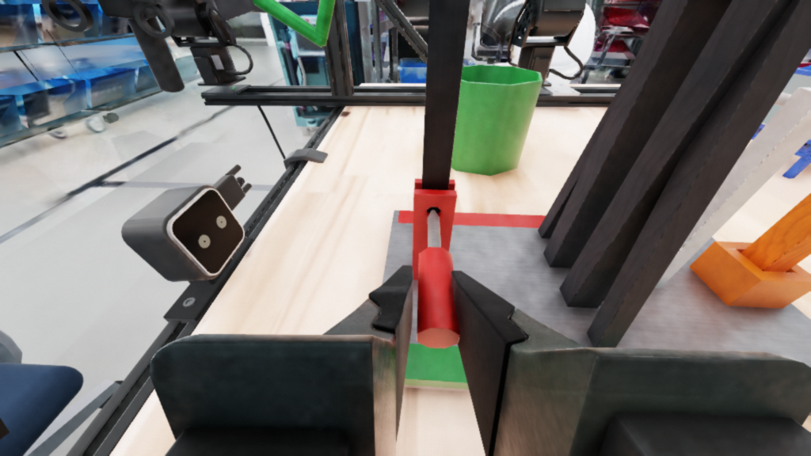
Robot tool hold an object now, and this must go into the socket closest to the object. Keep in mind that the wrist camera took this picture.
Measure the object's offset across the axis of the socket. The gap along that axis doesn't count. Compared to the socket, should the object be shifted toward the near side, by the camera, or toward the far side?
Toward the far side, 3 mm.
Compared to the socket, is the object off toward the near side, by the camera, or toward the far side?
Toward the near side, 3 mm.
